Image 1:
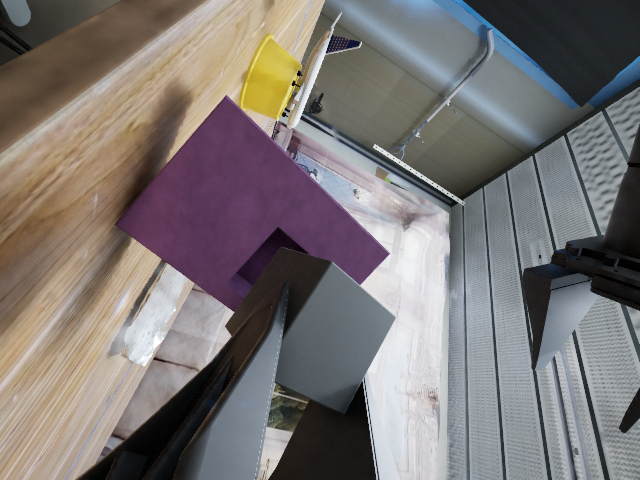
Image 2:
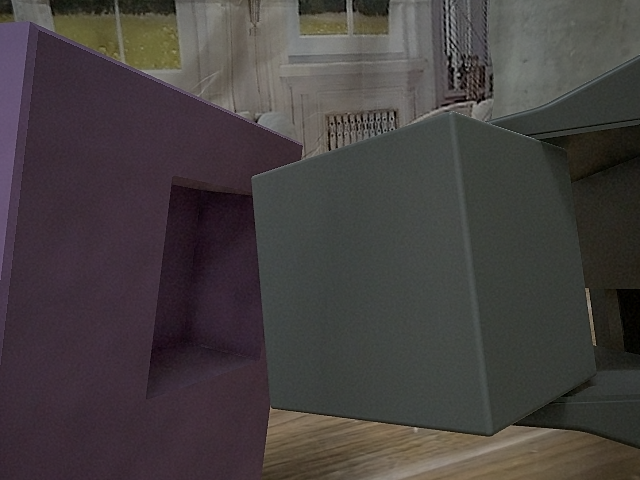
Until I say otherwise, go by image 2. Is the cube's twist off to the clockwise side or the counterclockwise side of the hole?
counterclockwise
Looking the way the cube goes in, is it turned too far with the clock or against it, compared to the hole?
Against it
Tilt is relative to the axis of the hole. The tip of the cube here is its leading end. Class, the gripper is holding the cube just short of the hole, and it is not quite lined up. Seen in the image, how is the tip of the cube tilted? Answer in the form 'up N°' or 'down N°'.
down 11°
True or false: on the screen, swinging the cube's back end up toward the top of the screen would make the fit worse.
True
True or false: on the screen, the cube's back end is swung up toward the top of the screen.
True
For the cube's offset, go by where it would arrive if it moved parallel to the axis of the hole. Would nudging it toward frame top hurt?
Yes
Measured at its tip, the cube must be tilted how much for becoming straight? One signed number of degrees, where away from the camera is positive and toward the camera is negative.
-22°
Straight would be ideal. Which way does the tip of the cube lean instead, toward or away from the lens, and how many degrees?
Away from the lens, 22°
